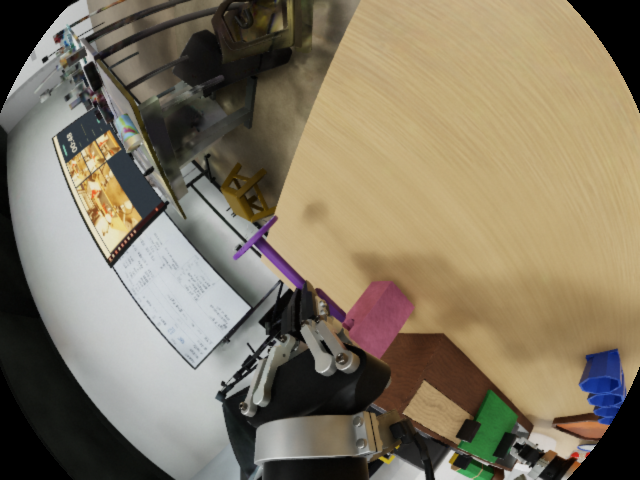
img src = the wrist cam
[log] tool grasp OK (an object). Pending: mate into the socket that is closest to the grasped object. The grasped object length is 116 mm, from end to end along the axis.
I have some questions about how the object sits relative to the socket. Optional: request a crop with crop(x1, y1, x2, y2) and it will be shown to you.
crop(290, 260, 390, 360)
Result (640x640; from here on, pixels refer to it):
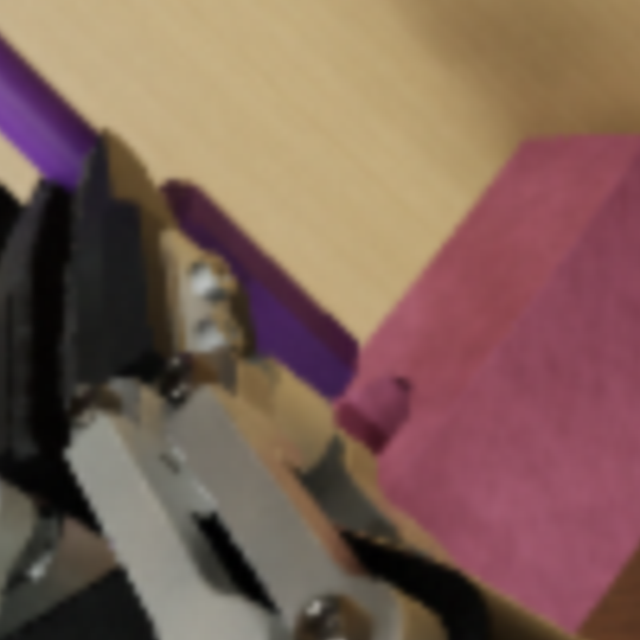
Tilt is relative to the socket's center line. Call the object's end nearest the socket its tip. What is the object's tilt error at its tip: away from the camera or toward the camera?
The tip is off by 5.3° away from the camera.
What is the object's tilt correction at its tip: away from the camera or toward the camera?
The tip needs 5.3° toward the camera.
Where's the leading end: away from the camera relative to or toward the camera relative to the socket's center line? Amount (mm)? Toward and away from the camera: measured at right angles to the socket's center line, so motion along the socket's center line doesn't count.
Can't tell exactly from this view: probably between 10 mm toward and 0 mm. A closer look or another angle would help.
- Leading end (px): (315, 386)
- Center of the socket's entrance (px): (358, 428)
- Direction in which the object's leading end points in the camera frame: [0.66, 0.72, 0.23]
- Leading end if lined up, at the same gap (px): (308, 382)
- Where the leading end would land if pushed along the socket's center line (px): (366, 433)
